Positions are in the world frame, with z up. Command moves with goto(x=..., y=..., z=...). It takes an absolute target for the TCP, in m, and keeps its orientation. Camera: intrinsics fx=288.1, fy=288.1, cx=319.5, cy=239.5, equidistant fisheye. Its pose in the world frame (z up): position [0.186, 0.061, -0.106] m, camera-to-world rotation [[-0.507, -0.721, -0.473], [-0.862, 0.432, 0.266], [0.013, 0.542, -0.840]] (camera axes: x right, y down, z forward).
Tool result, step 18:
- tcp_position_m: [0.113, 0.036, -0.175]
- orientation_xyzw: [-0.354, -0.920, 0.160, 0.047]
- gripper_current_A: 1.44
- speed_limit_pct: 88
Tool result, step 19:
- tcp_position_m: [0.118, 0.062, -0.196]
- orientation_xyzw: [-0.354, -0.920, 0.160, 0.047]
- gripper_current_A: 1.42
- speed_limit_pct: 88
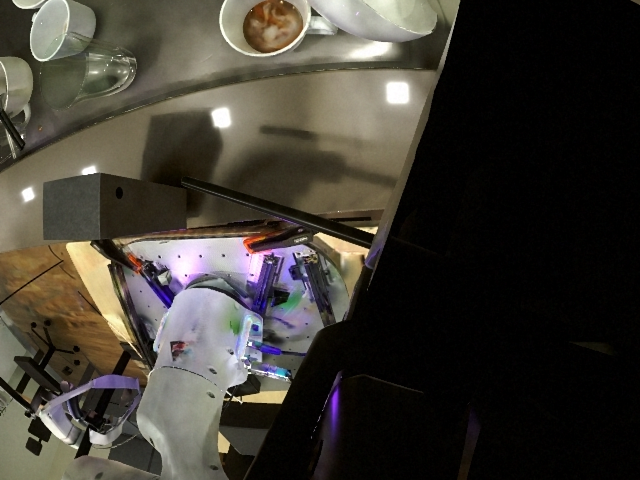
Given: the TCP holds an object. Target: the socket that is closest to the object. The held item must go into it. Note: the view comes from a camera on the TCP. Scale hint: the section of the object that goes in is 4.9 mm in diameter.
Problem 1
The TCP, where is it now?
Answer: [0.118, 0.062, -0.196]
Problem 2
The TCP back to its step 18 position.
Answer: goto(x=0.113, y=0.036, z=-0.175)
